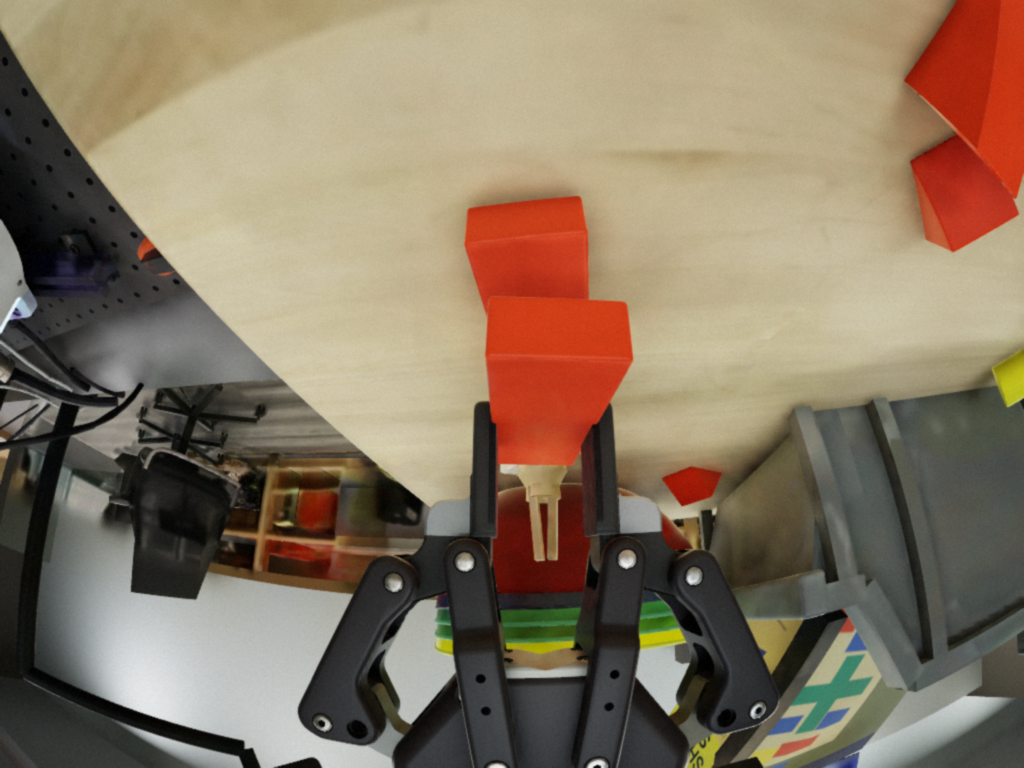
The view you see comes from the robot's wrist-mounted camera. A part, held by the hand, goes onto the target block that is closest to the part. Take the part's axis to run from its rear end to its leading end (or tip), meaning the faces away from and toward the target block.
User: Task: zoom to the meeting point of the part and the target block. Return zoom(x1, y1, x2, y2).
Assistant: zoom(380, 150, 750, 520)
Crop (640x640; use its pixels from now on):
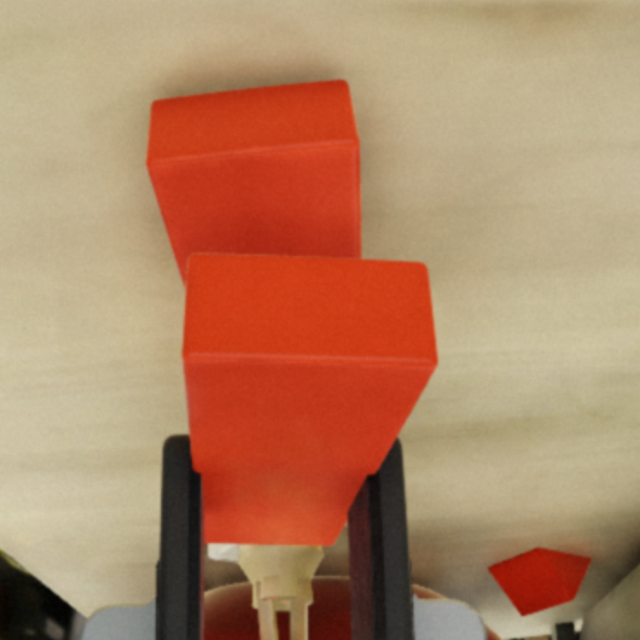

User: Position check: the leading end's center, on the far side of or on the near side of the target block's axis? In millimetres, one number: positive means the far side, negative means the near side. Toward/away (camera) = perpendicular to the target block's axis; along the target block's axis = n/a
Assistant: 0

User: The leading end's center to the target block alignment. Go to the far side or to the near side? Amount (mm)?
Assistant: 0 mm

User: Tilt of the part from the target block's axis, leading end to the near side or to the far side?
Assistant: near side

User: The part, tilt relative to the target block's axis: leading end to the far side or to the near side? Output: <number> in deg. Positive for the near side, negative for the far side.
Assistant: 5.3

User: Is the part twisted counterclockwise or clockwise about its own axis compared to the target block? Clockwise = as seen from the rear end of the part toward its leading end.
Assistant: clockwise

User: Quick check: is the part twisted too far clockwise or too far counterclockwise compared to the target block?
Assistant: clockwise

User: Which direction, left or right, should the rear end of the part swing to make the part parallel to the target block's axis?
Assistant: right

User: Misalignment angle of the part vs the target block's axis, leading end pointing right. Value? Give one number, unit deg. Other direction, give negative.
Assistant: 2.4
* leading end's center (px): (282, 402)
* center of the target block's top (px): (280, 334)
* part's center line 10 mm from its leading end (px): (283, 457)
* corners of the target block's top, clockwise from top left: (140, 162), (363, 138), (362, 438), (231, 448)
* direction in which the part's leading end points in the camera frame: [0.02, -0.92, 0.40]
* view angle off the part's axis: 66.2 deg
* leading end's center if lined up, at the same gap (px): (284, 400)
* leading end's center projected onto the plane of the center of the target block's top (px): (279, 335)
